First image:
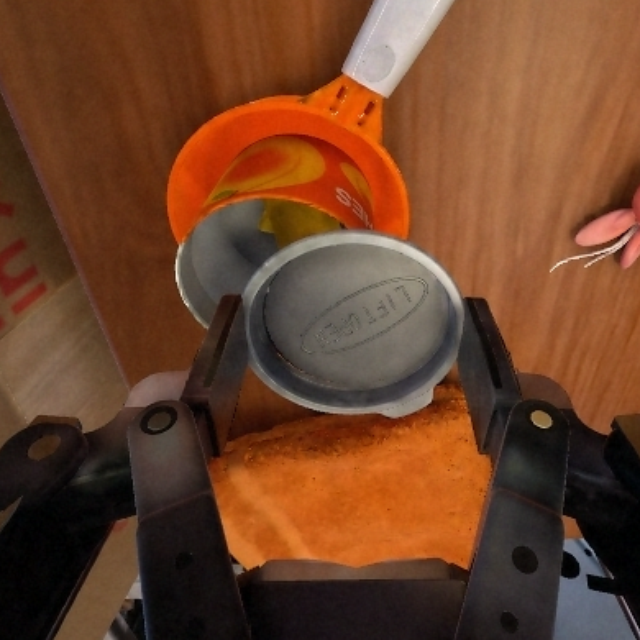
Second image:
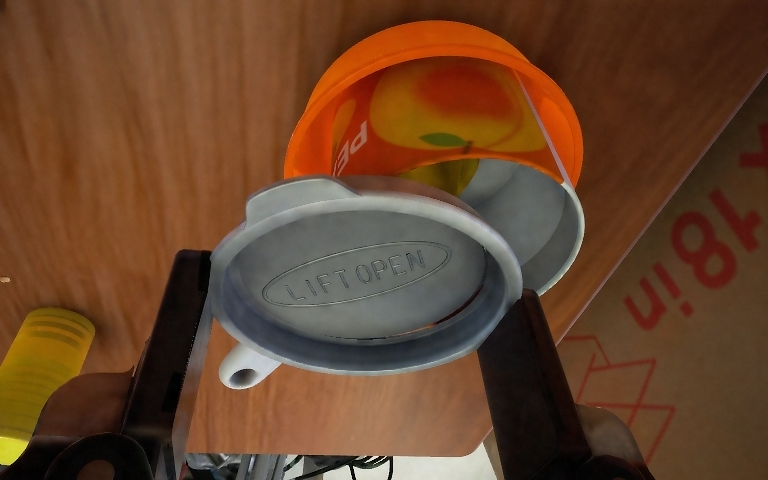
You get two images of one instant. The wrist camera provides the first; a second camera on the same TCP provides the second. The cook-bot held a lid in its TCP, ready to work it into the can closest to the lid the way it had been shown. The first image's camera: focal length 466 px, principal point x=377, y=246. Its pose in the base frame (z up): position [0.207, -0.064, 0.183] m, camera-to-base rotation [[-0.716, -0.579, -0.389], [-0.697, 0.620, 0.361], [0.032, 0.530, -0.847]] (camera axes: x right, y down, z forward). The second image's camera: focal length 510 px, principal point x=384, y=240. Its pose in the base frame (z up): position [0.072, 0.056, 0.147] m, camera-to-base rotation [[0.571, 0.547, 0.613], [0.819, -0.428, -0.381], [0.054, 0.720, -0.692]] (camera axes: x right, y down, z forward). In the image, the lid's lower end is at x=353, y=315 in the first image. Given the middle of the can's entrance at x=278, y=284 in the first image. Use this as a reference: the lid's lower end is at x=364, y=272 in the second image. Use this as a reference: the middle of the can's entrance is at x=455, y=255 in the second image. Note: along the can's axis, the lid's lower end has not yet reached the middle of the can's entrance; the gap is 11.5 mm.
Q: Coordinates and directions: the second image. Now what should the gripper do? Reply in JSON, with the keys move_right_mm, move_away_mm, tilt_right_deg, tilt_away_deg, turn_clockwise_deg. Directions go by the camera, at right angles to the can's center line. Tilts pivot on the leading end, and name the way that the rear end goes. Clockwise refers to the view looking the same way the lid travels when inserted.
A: {"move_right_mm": 22.1, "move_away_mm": 10.9, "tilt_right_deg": 1, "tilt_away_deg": -3, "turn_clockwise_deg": 0}
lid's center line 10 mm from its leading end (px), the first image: x=353, y=336
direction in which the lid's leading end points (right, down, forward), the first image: [-0.04, -0.47, 0.88]
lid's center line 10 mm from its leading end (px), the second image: x=364, y=310
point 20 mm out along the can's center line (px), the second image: x=468, y=320
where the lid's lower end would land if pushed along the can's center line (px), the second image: x=363, y=236
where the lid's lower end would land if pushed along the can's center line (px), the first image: x=354, y=292
